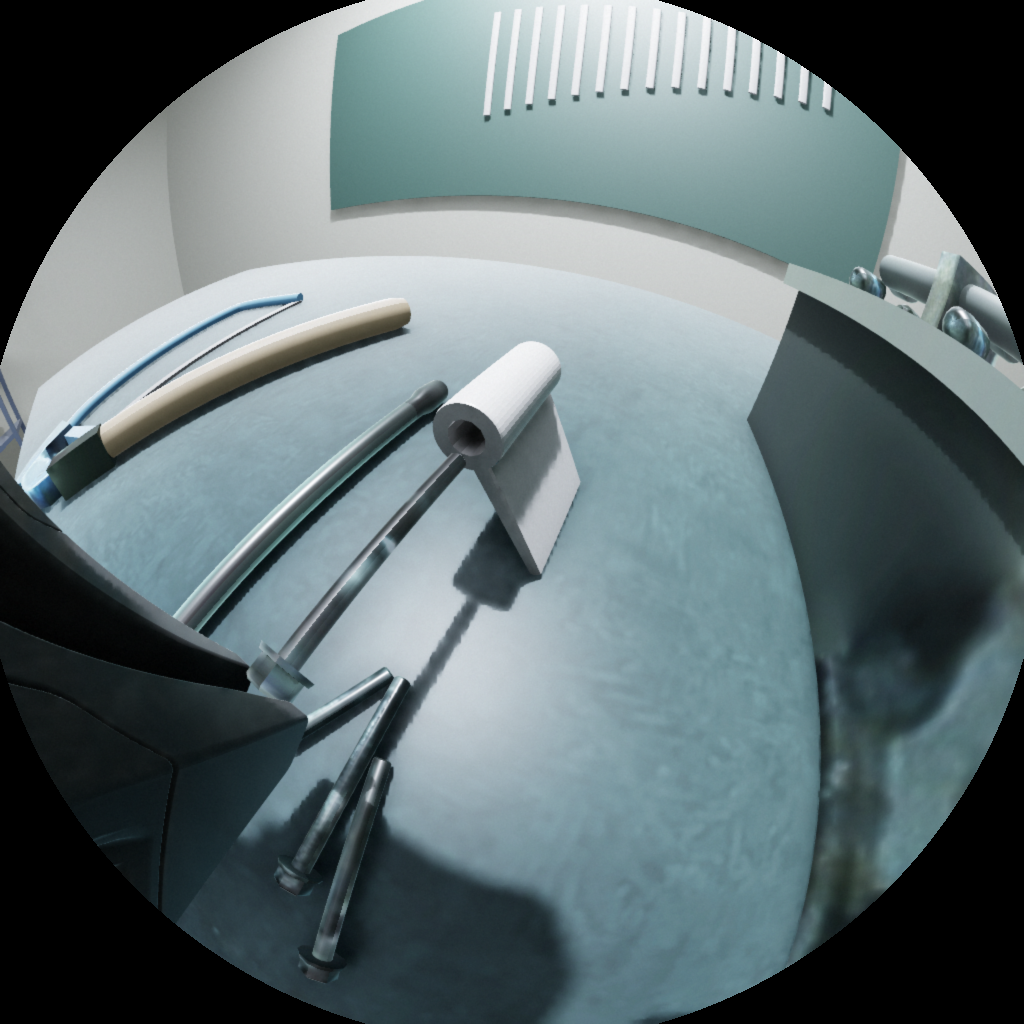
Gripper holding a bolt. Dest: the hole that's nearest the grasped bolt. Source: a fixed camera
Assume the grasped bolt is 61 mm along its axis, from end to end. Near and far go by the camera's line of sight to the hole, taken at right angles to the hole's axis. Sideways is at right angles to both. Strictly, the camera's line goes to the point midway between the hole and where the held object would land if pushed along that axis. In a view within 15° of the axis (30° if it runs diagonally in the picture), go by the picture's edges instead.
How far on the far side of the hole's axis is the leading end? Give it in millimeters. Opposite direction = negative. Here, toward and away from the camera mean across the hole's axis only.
2.5
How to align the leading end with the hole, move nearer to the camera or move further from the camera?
nearer
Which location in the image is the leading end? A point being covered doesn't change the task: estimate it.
(458, 459)
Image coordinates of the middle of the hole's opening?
(466, 438)
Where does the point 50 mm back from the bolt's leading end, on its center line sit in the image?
(303, 642)
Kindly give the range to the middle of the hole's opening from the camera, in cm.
8.4 cm
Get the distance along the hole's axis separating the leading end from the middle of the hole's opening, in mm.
4.0 mm
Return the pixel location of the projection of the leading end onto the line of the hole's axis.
(457, 447)
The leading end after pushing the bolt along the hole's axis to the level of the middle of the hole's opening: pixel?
(467, 450)
